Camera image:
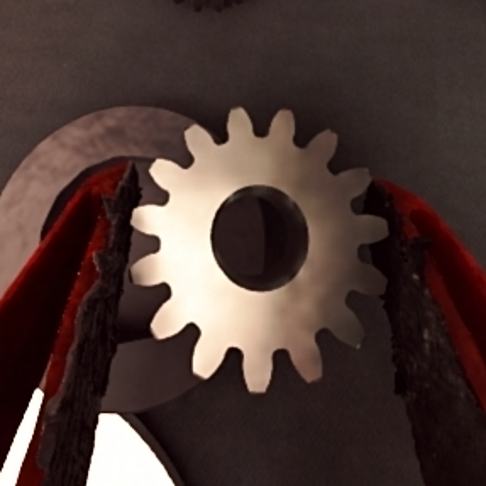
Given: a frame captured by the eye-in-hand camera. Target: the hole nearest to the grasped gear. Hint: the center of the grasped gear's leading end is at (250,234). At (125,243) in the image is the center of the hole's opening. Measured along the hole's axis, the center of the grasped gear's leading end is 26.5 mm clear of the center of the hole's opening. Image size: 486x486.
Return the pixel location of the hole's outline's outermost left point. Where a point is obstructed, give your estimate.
(38,243)
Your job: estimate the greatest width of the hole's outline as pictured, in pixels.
190
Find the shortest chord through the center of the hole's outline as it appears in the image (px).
169
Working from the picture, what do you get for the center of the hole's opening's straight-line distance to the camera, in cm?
14.2 cm
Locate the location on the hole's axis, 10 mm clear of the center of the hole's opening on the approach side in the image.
(117,245)
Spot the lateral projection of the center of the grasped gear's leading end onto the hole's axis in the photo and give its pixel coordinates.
(102,248)
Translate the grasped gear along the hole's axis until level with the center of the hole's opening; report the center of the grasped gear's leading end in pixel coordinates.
(245,232)
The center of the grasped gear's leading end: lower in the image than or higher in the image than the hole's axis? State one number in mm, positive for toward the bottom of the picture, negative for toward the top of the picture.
-2.6
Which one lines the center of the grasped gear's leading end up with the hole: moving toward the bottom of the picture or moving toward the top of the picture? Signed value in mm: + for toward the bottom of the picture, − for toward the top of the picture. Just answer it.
2.6
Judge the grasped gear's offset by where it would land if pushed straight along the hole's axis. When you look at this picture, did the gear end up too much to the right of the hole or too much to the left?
right
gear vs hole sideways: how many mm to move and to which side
30.1 mm, left
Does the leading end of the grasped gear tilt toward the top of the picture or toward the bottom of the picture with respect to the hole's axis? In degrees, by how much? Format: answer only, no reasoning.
0°
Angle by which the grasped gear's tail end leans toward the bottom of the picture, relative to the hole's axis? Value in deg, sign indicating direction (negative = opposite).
0
